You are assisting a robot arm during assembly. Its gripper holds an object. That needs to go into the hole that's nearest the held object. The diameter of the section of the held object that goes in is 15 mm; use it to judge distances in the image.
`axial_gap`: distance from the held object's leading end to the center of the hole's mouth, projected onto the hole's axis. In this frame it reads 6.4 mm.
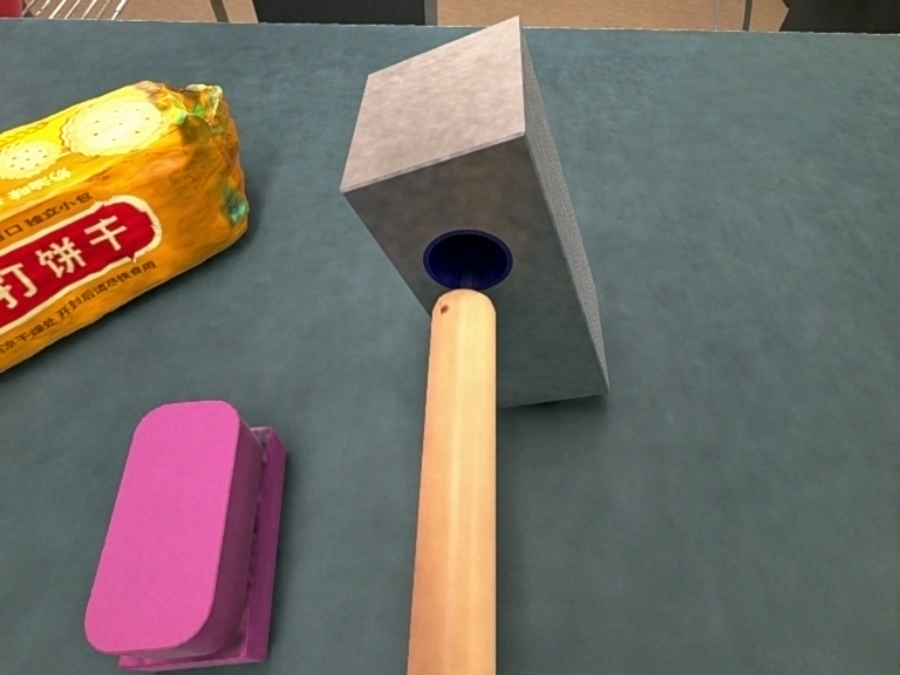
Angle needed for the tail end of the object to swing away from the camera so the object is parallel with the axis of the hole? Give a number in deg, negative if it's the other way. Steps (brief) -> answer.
Leading end at [464, 297]
50 mm back along its center line: [457, 510]
If it were straight, that would be at [456, 503]
The difference has a component of 7.7 px further from the camera
At about 1.61 px/mm, that's 7.7 / 1.61 = 4.8 mm
Its tail end leans asin(4.8 / 50) = 6° that way, so its leading end points nearer to the camera
=> -6
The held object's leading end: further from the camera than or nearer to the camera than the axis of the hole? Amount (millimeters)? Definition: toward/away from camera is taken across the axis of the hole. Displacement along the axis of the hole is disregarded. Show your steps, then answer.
Leading end at [464, 297], hole at [467, 262]
Gap along the axis ≈ 6.4 mm
Pushed straight in, it lands at [465, 277]
Its miss has a component of 14.7 px further from the camera
Scale that way ≈ 2.77 px/mm
Offset = 14.7 / 2.77 = 5.3 mm
=> Further, 5.3 mm
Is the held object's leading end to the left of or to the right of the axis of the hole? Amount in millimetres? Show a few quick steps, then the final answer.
Leading end at [464, 297], hole at [467, 262]
Gap along the axis ≈ 6.4 mm
Pushed straight in, it lands at [465, 277]
Its miss has a component of 1.7 px to the left
Scale that way ≈ 4.1 px/mm
Offset = 1.7 / 4.1 = 0.4 mm
=> Left, 0.4 mm
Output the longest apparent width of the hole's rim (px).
78 px
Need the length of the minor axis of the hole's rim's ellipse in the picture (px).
54 px
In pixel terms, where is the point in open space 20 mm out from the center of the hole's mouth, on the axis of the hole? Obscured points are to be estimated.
[465, 330]
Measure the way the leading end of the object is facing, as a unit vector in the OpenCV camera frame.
[0.04, -0.87, 0.49]
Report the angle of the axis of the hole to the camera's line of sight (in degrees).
47°
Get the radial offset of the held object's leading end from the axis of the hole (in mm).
5.3 mm
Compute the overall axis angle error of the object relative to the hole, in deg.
5°
